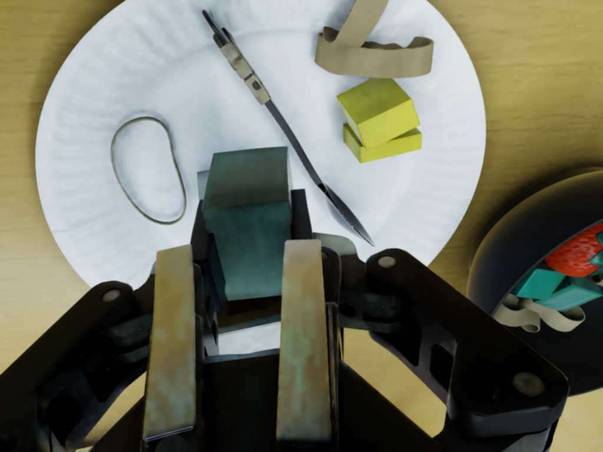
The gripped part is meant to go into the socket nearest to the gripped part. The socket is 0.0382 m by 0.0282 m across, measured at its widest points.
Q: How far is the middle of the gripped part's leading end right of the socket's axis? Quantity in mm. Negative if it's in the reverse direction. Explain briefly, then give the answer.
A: Leading end at [265, 265], socket at [257, 272]
Gap along the axis ≈ 3.1 mm
Pushed straight in, it lands at [266, 271]
Its miss has a component of 9.0 px right
Scale that way ≈ 2.6 px/mm
Offset = 9.0 / 2.6 = 3.5 mm
Answer: +3.5
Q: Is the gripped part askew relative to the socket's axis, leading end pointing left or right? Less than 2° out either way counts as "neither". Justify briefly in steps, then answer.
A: Leading end at [265, 265]
30 mm back along its center line: [252, 199]
If it were straight, that would be at [254, 201]
The difference has a component of 1.3 px left
At about 2.89 px/mm, that's 1.3 / 2.89 = 0.4 mm
Its rear end leans asin(0.4 / 30) = 1° that way, so its leading end points right
Answer: neither
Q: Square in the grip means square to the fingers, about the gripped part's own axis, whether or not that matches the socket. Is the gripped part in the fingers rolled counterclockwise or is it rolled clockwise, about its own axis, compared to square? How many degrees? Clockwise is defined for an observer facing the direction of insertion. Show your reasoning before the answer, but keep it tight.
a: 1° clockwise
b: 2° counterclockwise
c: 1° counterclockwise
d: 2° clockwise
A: Across its leading end, its midline runs from [230, 268] to [300, 261]
Square in the fingers, that would run from [230, 269] to [300, 260]
So it's rolled about 2° clockwise
Answer: d
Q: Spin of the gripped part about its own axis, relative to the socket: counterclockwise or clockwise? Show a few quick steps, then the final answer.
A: Across its leading end, its midline runs from [230, 268] to [300, 261]
Matched to the socket, that would run from [230, 272] to [300, 257]
So it's rolled about 10° clockwise
Answer: Clockwise
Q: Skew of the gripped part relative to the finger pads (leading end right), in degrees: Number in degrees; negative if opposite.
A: 0
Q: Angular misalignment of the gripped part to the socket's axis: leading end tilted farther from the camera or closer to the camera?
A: Closer
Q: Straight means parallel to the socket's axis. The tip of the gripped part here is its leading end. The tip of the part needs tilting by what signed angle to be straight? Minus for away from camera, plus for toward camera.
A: -3°
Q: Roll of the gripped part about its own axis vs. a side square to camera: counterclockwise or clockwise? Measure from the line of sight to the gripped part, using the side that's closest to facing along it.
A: Clockwise
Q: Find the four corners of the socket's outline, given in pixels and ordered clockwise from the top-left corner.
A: [218, 248], [285, 235], [303, 300], [225, 316]
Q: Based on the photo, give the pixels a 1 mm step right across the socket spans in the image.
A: 2.6
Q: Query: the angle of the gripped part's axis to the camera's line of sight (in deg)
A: 51°
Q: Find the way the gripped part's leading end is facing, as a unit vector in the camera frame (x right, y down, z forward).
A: [0.11, 0.81, 0.58]
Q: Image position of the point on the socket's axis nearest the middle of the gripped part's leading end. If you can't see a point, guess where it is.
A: [256, 266]
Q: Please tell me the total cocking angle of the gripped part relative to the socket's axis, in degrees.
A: 3°
